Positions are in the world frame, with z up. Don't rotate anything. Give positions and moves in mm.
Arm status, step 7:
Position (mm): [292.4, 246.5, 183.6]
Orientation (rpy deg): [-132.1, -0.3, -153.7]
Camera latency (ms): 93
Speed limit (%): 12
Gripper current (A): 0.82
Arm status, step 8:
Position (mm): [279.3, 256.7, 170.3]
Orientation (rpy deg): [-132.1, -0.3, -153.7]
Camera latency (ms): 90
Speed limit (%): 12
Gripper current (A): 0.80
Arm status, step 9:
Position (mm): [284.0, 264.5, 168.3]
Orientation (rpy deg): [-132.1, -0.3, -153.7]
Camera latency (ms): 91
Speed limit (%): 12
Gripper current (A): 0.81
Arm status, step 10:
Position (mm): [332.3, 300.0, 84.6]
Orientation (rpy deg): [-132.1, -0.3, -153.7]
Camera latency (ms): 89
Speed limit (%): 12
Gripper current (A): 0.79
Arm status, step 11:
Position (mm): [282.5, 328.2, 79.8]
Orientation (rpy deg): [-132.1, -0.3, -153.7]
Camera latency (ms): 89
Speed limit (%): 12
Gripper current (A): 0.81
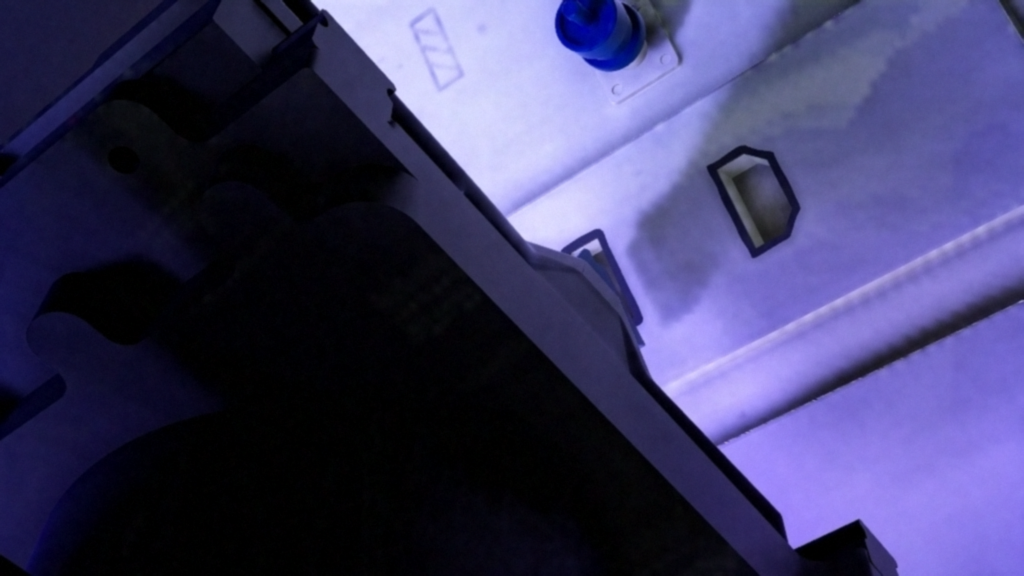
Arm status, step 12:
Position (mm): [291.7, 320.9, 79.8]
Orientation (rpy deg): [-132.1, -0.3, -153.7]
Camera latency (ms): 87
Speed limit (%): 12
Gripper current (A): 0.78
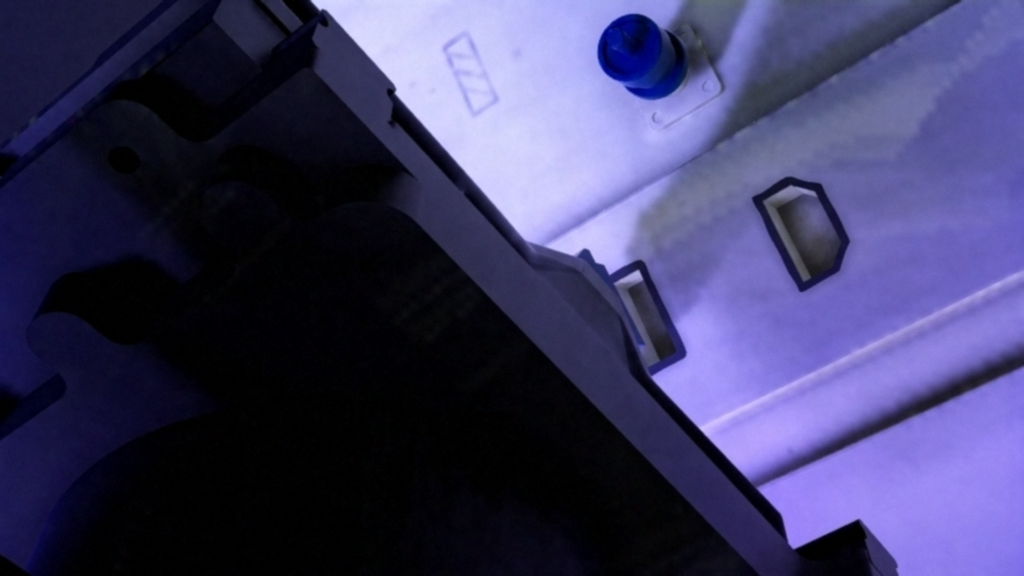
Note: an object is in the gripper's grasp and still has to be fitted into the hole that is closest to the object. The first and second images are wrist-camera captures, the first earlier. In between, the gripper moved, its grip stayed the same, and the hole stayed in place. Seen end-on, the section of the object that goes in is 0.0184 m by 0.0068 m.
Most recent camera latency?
87 ms

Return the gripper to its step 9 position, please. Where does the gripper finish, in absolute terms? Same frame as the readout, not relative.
[284.0, 264.5, 168.3]

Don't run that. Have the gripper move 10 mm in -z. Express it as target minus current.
[0.0, 0.0, -10.0]
